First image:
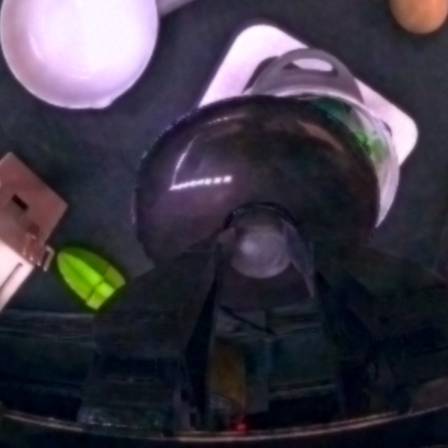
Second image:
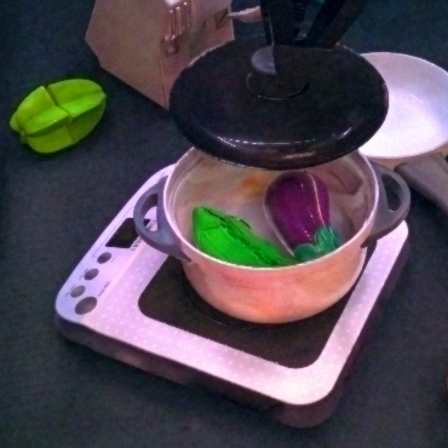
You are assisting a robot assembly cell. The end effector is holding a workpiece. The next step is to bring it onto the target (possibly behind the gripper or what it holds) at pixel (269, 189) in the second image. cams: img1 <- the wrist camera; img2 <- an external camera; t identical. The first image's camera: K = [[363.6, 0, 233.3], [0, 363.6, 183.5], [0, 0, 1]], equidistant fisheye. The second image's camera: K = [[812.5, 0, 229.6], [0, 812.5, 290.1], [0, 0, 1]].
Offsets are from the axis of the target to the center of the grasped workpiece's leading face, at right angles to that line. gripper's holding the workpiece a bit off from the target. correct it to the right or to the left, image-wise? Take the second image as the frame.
to the left

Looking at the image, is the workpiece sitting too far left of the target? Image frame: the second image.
No

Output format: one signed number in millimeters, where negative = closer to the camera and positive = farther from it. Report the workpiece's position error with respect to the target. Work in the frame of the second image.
29.1

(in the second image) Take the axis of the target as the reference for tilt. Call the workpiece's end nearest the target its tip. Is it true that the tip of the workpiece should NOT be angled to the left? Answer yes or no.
yes

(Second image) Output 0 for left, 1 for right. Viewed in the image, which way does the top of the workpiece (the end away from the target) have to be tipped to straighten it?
0
